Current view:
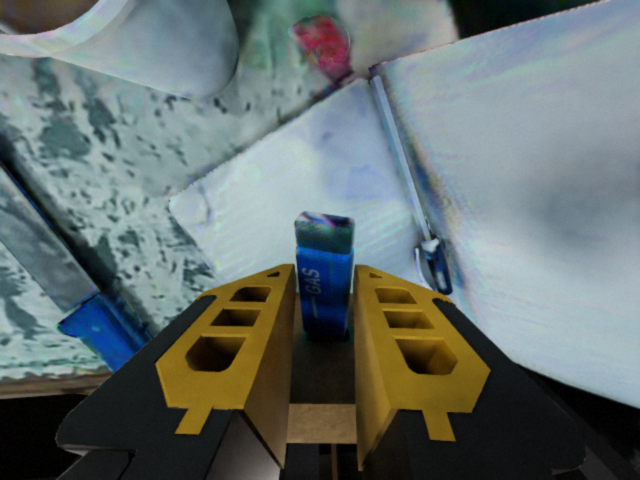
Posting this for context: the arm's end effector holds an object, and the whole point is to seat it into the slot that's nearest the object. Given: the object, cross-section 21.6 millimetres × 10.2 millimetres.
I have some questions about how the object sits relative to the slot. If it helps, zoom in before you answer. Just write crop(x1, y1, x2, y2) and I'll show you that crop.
crop(240, 150, 470, 380)
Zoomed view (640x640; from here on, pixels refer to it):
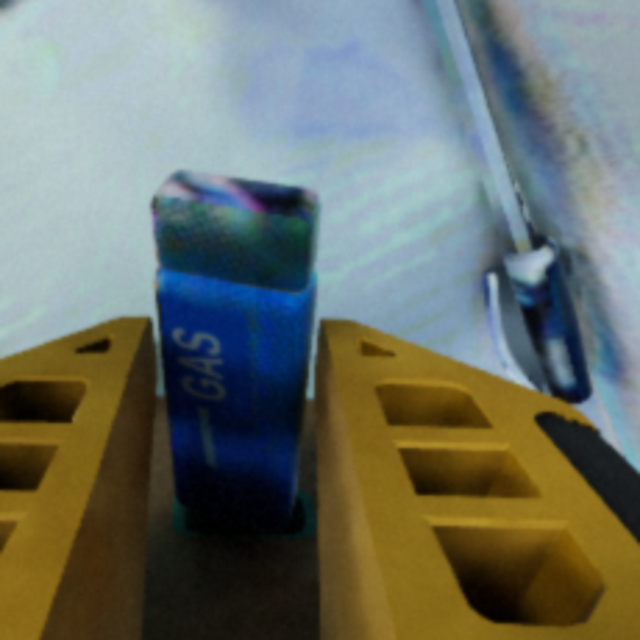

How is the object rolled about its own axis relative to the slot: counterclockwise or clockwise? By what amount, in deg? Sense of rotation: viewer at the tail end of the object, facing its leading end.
clockwise, 18 deg

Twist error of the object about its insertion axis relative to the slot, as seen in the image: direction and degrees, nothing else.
clockwise 18°

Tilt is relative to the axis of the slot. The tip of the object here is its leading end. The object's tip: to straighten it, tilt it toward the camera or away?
Toward, by 17°.

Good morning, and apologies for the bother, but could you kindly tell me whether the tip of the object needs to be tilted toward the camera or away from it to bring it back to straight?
Toward

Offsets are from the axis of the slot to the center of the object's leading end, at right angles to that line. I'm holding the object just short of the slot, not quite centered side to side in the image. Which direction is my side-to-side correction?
Rightward.

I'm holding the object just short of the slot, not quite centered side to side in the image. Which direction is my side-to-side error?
Leftward.

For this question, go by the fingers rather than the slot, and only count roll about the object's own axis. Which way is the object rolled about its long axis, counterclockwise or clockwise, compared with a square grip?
clockwise

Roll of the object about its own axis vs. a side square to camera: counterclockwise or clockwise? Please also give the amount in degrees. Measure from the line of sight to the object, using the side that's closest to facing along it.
clockwise, 16 deg
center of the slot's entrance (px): (243, 511)
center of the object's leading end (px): (235, 501)
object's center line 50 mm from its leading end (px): (235, 295)
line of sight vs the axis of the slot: 48 deg
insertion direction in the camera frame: [-0.02, 0.95, 0.33]
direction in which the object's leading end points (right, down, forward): [0.01, 0.81, 0.59]
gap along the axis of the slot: 2 mm
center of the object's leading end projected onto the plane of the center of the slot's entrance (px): (234, 509)
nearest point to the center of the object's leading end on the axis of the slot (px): (244, 502)
